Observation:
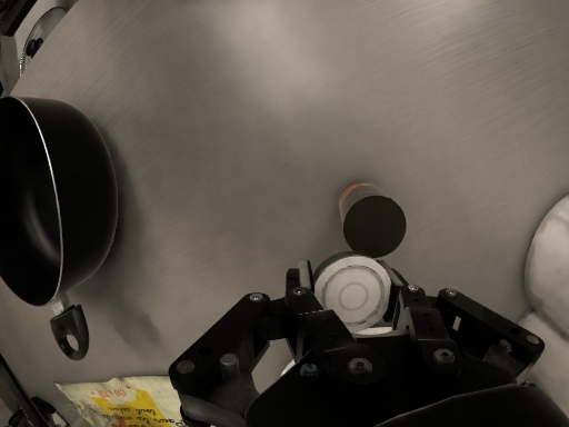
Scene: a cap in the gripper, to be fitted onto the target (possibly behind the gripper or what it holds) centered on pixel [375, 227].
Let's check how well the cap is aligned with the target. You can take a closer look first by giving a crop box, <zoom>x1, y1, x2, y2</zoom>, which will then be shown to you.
<zoom>220, 190, 420, 390</zoom>
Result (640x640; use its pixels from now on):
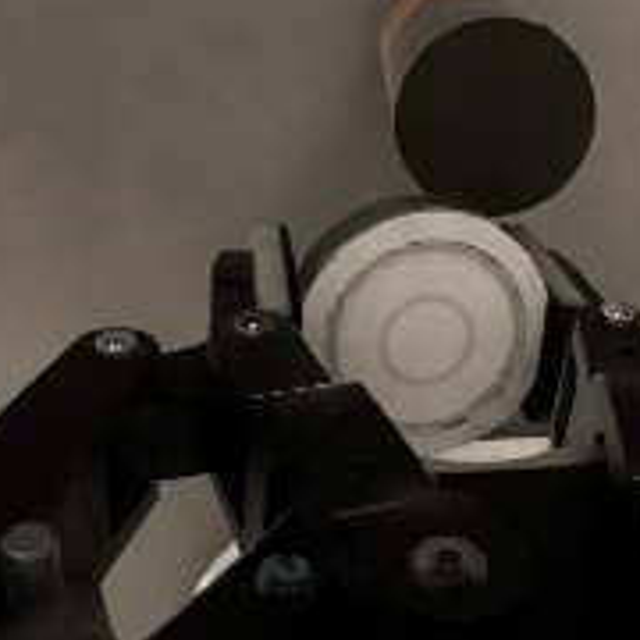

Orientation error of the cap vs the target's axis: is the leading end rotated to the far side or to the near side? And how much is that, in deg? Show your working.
Leading end at (408,313)
10 mm back along its center line: (422,335)
If it were straight, that would be at (411,343)
The difference has a component of 4.1 px to the near side
At about 5.58 px/mm, that's 4.1 / 5.58 = 0.7 mm
Its back end leans asin(0.7 / 10) = 4° that way, so its leading end points to the far side
Answer: 4 degrees to the far side

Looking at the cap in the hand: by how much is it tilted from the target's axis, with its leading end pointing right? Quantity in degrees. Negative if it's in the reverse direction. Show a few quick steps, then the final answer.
Leading end at (408,313)
10 mm back along its center line: (422,335)
If it were straight, that would be at (411,343)
The difference has a component of 13.0 px right
At about 6.47 px/mm, that's 13.0 / 6.47 = 2.0 mm
Its back end leans asin(2.0 / 10) = 12° that way, so its leading end points left
Answer: -12

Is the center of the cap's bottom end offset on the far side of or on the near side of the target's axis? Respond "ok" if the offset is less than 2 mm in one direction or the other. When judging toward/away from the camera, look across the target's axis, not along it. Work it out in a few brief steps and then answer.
Leading end at (408,313), target at (496,119)
Gap along the axis ≈ 35.8 mm
Pushed straight on, it lands at (399,230)
Its miss has a component of 77.5 px to the far side
Scale that way ≈ 4.77 px/mm
Offset = 77.5 / 4.77 = 16.2 mm
Answer: far side

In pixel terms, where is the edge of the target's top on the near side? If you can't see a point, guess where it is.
(468,20)

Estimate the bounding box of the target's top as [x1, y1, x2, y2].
[395, 18, 595, 216]

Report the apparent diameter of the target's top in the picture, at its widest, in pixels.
207

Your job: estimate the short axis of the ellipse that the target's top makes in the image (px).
195

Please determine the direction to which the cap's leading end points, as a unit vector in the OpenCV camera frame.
[-0.01, -0.09, 1.00]

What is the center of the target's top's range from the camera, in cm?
18.0 cm

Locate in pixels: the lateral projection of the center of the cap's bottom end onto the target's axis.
(530,181)
